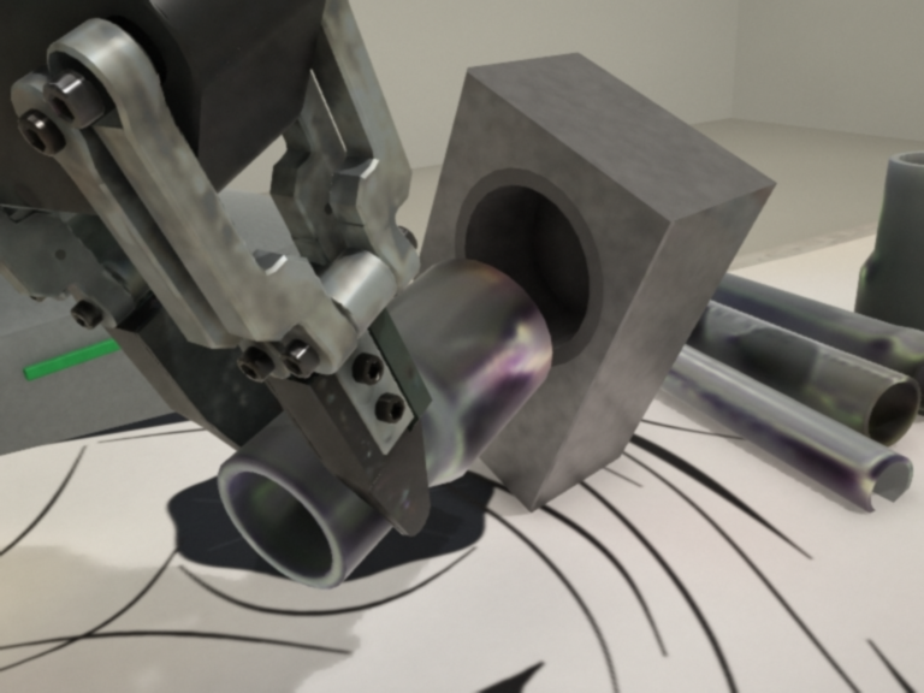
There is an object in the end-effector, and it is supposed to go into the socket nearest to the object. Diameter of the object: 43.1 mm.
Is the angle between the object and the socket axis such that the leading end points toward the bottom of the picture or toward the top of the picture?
Up
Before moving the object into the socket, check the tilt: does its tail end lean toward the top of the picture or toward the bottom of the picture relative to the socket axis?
Down
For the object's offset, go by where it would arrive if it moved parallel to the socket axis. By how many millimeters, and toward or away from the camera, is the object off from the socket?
5.7 mm away from the camera.
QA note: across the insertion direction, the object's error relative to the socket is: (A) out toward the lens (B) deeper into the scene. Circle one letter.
B
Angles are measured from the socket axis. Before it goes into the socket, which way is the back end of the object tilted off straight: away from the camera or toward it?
The back end is tilted 8° toward the camera.
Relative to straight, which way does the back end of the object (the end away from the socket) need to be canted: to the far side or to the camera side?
Far side
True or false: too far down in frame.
True
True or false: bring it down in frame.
False
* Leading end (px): [480, 331]
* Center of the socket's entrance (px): [522, 270]
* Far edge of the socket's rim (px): [472, 291]
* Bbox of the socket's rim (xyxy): [464, 185, 589, 351]
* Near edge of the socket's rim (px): [582, 245]
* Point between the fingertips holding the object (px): [358, 502]
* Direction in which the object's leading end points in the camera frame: [0.53, -0.51, 0.67]
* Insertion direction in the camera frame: [0.74, -0.31, 0.61]
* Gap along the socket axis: 17.1 mm
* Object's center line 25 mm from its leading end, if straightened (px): [407, 361]
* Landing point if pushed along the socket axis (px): [524, 313]
